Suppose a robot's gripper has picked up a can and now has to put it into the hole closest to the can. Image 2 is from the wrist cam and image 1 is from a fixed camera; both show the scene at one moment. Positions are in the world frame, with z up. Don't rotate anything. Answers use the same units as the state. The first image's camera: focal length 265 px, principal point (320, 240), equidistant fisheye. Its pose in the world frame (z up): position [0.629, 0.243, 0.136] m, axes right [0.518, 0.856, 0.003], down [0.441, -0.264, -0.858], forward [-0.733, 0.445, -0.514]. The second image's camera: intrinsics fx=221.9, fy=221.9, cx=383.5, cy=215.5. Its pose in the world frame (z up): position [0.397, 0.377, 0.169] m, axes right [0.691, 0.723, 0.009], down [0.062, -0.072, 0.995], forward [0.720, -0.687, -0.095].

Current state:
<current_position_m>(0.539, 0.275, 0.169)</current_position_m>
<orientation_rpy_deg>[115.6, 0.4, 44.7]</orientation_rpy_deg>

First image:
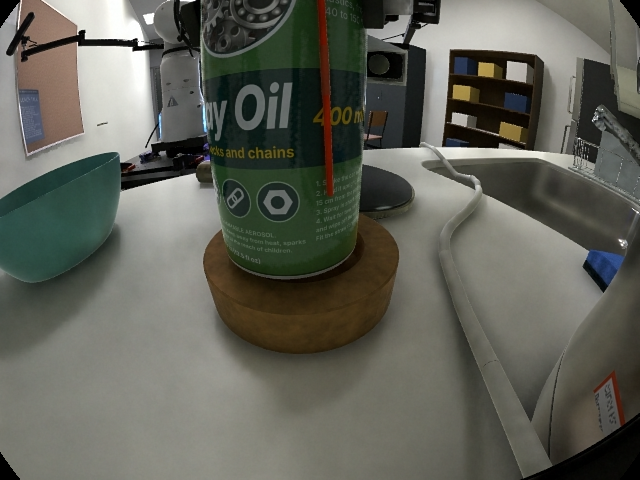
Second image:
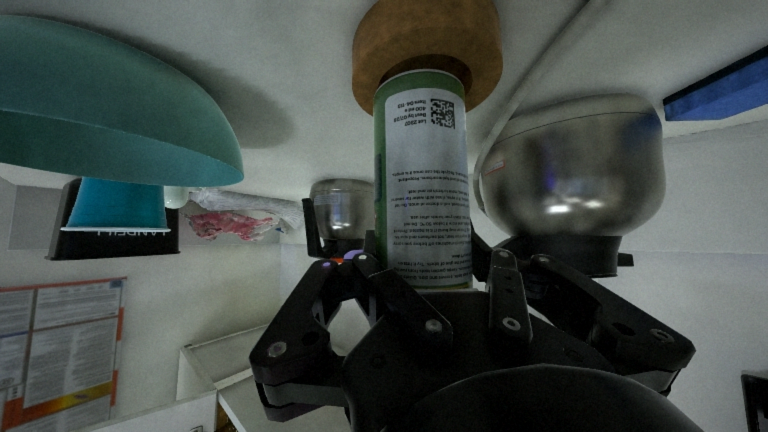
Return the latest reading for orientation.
[115.6, 0.4, 44.7]

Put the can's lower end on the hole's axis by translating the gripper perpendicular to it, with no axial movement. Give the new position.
(0.539, 0.280, 0.169)
